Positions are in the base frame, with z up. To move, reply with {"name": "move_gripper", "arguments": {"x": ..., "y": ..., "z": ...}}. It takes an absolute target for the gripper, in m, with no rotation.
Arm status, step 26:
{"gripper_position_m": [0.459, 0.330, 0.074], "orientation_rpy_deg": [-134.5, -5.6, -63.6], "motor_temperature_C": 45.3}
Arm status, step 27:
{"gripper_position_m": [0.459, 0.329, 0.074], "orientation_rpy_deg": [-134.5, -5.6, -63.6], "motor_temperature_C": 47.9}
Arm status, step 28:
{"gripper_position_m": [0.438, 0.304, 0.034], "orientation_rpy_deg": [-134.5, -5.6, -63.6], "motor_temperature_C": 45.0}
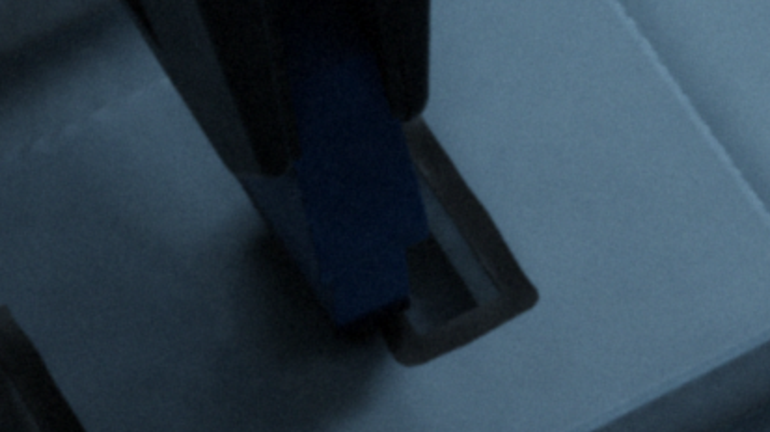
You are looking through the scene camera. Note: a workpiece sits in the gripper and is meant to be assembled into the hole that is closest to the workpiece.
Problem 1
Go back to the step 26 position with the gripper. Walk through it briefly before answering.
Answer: Now at [0.438, 0.304, 0.034]
Move by [0.021, 0.026, 0.040]
x: 0.438 + 0.021 = 0.459
y: 0.304 + 0.026 = 0.330
z: 0.034 + 0.040 = 0.074
So: {"name": "move_gripper", "arguments": {"x": 0.459, "y": 0.330, "z": 0.074}}
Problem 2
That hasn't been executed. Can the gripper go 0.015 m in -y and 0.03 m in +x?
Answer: {"name": "move_gripper", "arguments": {"x": 0.468, "y": 0.289, "z": 0.034}}
